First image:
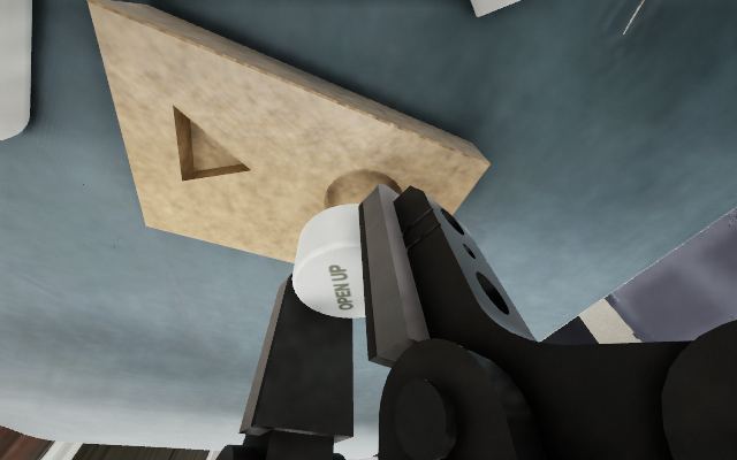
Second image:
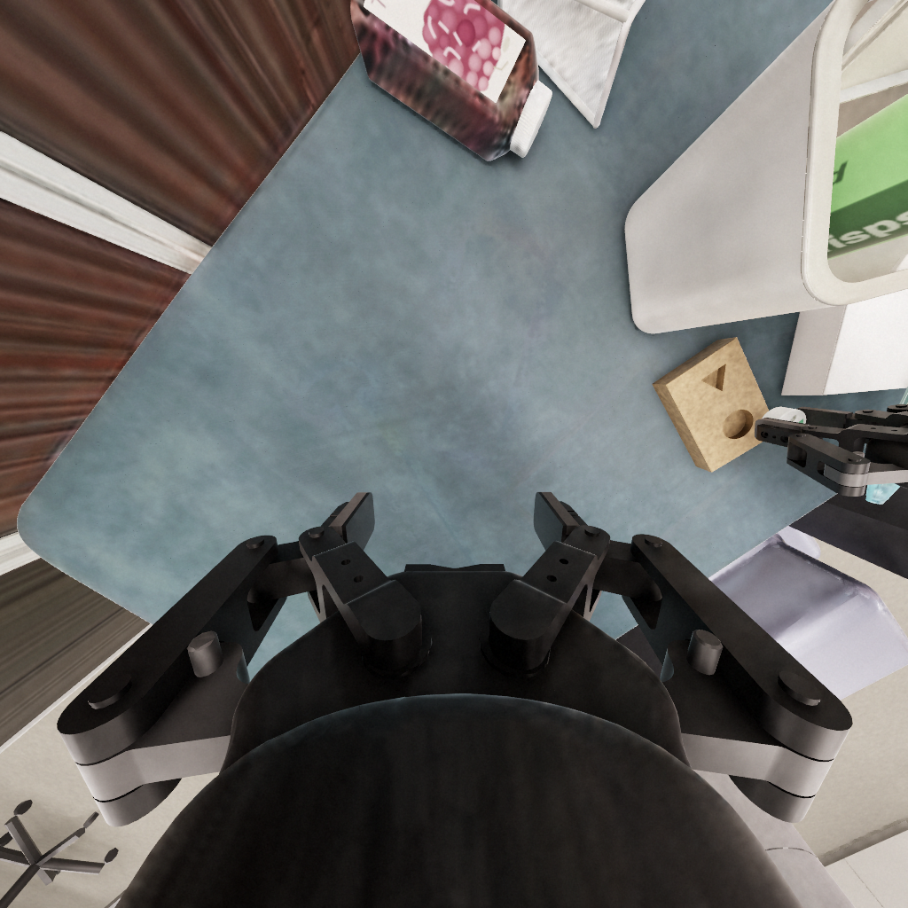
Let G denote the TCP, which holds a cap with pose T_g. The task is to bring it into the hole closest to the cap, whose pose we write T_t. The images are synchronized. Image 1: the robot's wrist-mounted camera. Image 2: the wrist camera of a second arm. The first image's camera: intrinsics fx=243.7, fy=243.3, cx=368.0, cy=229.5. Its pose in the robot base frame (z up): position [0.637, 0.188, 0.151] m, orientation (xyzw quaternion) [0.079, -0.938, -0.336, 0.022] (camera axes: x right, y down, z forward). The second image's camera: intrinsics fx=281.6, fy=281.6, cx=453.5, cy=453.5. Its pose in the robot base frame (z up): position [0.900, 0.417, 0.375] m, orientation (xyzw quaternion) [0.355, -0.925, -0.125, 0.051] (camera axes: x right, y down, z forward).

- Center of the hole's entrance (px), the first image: (364, 206)
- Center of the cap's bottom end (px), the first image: (354, 247)
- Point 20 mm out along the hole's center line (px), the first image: (362, 239)
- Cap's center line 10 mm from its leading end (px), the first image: (354, 274)
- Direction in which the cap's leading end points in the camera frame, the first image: [-0.07, -0.65, 0.76]
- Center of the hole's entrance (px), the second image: (737, 424)
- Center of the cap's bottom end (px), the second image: (774, 422)
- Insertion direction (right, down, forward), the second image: [-0.01, -0.27, 0.96]
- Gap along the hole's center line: 32 mm
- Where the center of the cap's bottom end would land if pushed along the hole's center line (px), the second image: (741, 417)
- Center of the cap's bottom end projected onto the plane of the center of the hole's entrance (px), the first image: (358, 190)
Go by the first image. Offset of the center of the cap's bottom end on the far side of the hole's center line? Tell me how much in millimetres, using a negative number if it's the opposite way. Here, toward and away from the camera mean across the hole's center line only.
-7
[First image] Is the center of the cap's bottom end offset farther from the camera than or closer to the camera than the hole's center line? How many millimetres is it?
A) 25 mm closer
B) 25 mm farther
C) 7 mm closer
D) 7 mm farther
C
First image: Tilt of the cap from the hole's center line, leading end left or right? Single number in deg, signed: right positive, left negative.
-5
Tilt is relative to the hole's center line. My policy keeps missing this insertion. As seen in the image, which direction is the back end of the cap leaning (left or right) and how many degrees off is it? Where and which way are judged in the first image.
Right, 5 degrees
